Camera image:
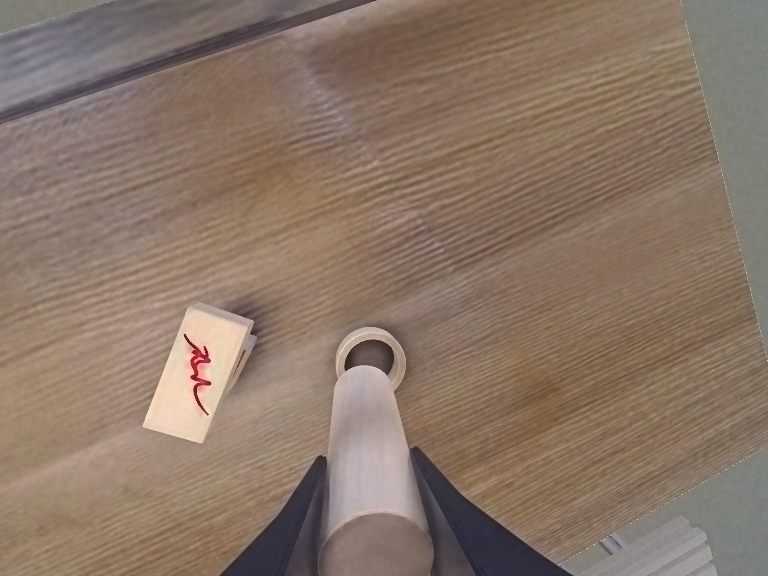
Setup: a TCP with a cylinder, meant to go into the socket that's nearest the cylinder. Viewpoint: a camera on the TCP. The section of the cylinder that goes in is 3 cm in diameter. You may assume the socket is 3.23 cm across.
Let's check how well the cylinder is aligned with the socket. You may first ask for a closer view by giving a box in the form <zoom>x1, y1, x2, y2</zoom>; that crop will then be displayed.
<zoom>190, 286, 480, 576</zoom>
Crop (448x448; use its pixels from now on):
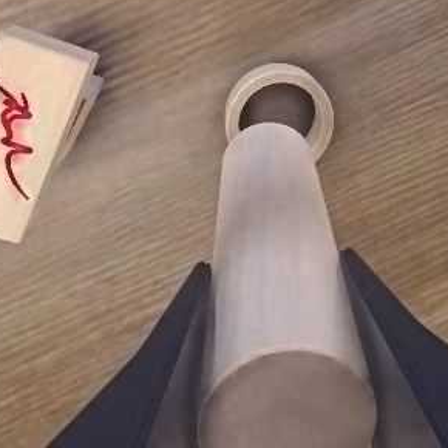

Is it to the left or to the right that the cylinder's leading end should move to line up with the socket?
right

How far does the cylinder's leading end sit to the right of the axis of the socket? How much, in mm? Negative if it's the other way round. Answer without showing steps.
-8.8

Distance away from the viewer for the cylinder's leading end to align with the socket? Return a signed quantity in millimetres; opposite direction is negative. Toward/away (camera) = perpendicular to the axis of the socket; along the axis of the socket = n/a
-1.0

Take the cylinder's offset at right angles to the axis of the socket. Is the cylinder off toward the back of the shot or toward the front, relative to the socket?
Toward the back

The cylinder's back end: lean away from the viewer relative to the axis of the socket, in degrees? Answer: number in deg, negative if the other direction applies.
4

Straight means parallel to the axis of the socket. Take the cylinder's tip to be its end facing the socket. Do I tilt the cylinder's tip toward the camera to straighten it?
No.
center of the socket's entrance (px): (280, 124)
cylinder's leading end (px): (268, 165)
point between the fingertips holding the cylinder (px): (272, 267)
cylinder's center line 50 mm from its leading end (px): (275, 264)
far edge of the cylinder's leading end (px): (281, 204)
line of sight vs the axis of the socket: 20 degrees
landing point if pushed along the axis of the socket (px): (259, 134)
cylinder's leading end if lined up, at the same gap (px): (292, 153)
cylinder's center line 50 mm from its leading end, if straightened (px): (290, 246)
